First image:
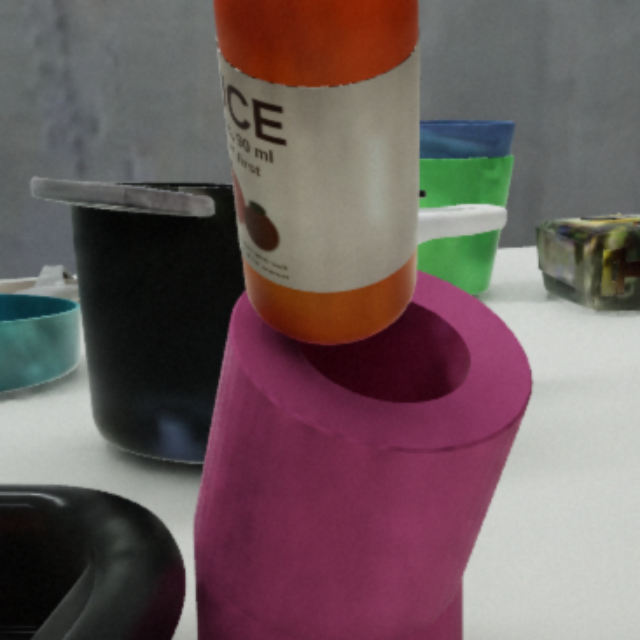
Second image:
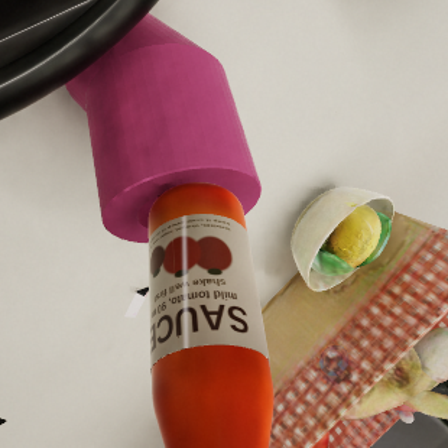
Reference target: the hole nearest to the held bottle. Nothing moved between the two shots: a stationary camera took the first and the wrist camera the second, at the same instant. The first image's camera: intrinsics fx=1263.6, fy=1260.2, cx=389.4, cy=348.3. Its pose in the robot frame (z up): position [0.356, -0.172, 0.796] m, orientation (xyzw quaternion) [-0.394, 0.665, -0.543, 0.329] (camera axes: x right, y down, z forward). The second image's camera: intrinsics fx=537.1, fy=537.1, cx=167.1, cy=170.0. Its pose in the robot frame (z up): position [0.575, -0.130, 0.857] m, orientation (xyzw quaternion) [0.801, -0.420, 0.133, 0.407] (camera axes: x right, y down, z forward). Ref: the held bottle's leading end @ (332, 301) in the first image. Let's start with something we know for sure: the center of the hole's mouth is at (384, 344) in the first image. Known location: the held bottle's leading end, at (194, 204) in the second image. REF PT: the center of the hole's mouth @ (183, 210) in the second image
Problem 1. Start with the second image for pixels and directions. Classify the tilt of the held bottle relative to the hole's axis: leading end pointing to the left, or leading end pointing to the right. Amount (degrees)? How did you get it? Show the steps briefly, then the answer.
Leading end at (194, 204)
50 mm back along its center line: (209, 363)
If it were straight, that would be at (235, 372)
The difference has a component of 23.0 px to the left
At about 3.93 px/mm, that's 23.0 / 3.93 = 5.9 mm
Its rear end leans asin(5.9 / 50) = 7° that way, so its leading end points to the right
Final answer: 7° right

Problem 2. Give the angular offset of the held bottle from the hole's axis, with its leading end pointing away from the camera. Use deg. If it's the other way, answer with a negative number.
13

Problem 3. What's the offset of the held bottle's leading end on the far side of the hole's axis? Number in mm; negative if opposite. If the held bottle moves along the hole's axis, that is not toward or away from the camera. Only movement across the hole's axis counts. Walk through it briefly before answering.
The second image: leading end at (194, 204), hole at (183, 210)
The first image: leading end at (332, 301), hole at (384, 344)
Let g be the gap along the axis, d the offset away from the second image's camera, and s the offset to the right in the second image
s ≈ 4.0 mm
In the second image it looks -0.9 mm out along the axis: 0.91 g + 0.42 d - 0.01 s = -0.9
In the first image it looks -10.6 mm across the axis (right is positive): 0.99 d - 0.12 s = -10.6
Solving: g = 3.8 mm, d = -10.2 mm
Final answer: -10.2

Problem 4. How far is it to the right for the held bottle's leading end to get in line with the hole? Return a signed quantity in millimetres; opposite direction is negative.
-4.0

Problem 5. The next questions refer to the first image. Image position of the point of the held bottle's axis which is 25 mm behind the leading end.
(326, 183)

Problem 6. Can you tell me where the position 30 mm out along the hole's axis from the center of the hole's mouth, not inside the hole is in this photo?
(425, 197)

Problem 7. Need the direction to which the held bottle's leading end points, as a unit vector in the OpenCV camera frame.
[0.01, 0.73, 0.69]

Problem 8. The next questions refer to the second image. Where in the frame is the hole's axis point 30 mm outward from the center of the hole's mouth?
(203, 298)

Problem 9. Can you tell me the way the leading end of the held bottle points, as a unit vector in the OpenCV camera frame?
[-0.04, -0.74, 0.67]

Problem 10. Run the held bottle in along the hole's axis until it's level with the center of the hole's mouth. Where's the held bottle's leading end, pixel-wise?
(192, 193)

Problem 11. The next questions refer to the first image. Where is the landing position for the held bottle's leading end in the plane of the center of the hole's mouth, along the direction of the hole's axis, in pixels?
(328, 319)

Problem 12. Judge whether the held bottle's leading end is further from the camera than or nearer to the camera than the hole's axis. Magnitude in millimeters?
3.0 mm further

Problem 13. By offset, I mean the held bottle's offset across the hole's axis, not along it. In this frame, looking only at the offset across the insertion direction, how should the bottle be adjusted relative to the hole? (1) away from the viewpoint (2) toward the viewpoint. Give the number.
2
